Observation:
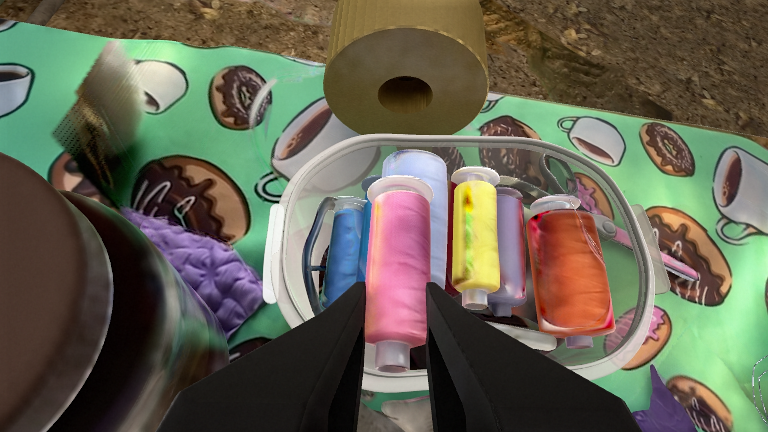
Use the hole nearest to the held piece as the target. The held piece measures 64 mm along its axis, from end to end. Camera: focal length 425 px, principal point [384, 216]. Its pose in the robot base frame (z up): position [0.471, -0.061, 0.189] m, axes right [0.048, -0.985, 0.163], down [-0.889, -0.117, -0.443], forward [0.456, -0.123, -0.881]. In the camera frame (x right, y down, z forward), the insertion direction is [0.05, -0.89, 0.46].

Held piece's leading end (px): [400, 193]
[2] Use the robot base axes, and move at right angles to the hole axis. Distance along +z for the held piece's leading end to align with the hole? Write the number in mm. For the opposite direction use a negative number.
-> -16.5
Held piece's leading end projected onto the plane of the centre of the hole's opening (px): [404, 69]
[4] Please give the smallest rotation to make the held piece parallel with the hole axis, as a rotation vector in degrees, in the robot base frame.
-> [0, -5, 1]
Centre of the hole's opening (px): [405, 96]
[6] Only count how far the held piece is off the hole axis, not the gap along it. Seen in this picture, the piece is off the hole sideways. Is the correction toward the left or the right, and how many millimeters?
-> Toward the right, 0.7 mm
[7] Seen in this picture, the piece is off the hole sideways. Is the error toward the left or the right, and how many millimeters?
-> Toward the left, 0.7 mm
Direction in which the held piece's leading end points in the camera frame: [0.05, -0.85, 0.53]
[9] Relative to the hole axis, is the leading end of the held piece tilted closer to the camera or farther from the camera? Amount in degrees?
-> 5° farther
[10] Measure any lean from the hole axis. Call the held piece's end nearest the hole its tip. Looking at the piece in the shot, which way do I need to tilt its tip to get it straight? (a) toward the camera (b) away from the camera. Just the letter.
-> a
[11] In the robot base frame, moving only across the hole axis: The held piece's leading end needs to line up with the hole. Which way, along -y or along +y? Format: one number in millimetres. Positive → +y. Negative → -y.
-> -3.8
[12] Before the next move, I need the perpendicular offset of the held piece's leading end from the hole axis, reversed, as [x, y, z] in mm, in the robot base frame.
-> [0.0, -3.8, -16.5]
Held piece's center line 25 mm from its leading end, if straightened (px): [398, 255]
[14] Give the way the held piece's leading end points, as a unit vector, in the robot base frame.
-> [1.00, -0.02, -0.09]
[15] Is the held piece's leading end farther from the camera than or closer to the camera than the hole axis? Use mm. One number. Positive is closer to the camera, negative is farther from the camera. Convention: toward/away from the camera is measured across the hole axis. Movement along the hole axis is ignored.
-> 16.9
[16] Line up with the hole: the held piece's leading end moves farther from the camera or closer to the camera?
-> Farther
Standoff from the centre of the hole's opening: 64.0 mm
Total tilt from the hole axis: 5°
